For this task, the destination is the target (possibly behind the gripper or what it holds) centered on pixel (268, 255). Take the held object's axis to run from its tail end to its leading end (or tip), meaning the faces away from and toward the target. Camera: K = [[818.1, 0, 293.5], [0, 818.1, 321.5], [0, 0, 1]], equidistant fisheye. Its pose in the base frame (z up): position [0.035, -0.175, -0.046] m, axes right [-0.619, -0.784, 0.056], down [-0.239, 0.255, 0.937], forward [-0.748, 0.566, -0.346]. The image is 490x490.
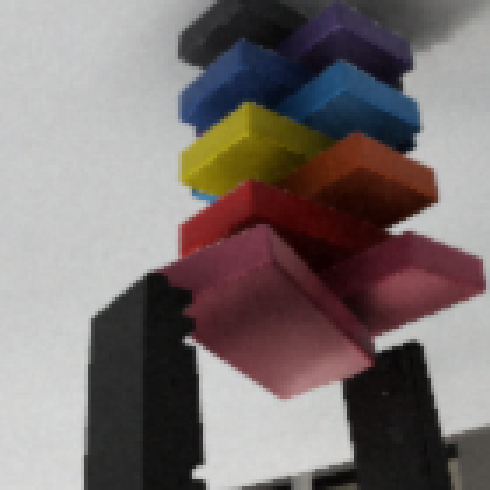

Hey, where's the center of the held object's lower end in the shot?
[270, 306]
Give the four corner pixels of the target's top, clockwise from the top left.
[174, 260], [251, 213], [360, 251], [281, 290]
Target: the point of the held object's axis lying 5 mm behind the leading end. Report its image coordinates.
[276, 333]
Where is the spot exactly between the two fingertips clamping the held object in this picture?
[271, 336]
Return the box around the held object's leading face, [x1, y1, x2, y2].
[143, 218, 372, 369]
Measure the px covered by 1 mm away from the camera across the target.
2.6
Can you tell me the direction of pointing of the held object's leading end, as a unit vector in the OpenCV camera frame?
[-0.18, -0.86, 0.47]
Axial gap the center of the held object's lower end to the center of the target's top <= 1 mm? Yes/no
No
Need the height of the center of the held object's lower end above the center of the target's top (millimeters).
9.0 mm
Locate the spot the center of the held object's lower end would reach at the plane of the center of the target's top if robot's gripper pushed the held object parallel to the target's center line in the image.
[268, 254]
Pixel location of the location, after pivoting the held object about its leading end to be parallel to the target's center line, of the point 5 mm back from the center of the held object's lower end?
[272, 335]
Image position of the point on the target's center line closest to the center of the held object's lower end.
[270, 307]
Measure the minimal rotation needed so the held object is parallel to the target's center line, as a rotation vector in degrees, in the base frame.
[-11, -2, 0]
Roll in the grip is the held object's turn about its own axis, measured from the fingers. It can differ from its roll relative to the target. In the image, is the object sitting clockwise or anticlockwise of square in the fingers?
clockwise
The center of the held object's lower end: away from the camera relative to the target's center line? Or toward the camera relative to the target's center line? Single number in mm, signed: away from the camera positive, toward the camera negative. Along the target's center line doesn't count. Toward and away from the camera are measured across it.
-0.4
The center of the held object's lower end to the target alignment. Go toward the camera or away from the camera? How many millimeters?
Away, 0.4 mm
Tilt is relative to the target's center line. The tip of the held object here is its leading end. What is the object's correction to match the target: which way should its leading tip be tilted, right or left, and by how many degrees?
Right, 7 degrees
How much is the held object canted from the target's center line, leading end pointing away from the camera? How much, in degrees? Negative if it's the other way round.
8
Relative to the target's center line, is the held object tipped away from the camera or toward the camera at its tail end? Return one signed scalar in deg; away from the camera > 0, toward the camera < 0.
-8
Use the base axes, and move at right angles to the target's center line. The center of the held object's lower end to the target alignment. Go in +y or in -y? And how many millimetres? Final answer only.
+y, 0.3 mm
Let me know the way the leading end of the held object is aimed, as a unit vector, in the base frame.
[-0.04, 0.19, -0.98]
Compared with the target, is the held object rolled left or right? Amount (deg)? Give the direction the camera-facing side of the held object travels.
Right, 24 degrees
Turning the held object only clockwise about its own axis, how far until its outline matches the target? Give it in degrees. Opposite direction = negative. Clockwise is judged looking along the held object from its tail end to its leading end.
-24
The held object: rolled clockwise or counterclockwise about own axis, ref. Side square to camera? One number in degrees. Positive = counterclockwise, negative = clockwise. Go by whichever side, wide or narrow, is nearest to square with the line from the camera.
21
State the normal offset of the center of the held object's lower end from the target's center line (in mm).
0.4 mm
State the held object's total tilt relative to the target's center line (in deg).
11 degrees
